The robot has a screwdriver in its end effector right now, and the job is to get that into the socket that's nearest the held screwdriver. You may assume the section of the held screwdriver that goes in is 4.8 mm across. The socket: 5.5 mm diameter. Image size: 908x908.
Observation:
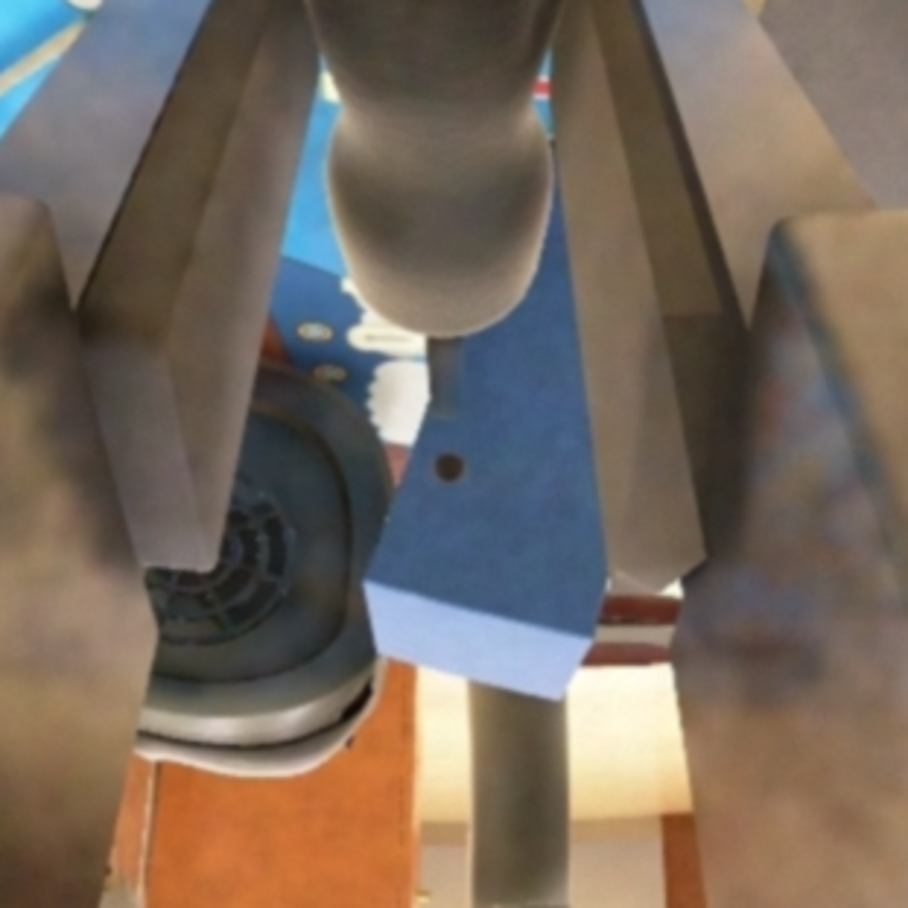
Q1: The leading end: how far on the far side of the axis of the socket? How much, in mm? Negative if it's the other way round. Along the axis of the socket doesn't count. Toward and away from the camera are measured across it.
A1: -1.6

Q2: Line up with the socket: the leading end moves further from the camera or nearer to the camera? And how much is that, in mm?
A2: further, 1.6 mm

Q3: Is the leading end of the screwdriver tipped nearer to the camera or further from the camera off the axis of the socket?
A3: further

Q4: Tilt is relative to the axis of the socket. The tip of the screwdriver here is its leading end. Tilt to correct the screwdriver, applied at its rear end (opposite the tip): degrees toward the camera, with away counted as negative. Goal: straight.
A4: -12.2°

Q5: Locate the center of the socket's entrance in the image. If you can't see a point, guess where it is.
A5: (449, 467)

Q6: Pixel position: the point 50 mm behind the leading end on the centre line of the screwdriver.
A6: (445, 325)

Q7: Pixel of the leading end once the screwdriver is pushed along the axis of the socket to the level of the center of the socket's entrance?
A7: (445, 475)
